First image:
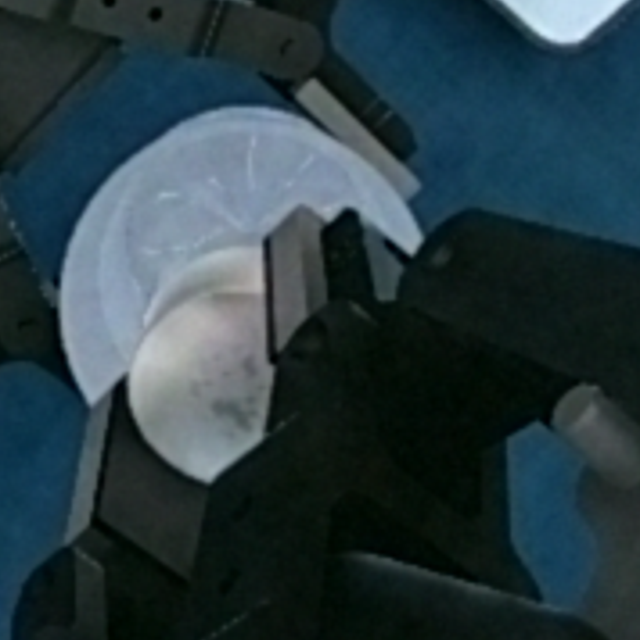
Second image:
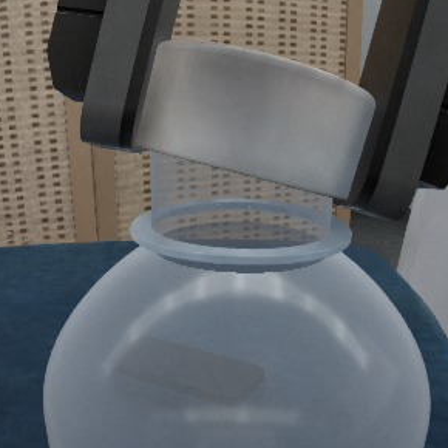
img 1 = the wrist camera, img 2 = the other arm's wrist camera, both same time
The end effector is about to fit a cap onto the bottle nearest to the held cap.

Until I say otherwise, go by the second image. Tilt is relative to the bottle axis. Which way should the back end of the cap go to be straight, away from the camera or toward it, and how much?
Toward the camera, 8 degrees.

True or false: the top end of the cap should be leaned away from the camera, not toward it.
False

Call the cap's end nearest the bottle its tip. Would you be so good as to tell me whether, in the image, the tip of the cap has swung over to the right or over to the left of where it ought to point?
It has swung 14° over to the left.
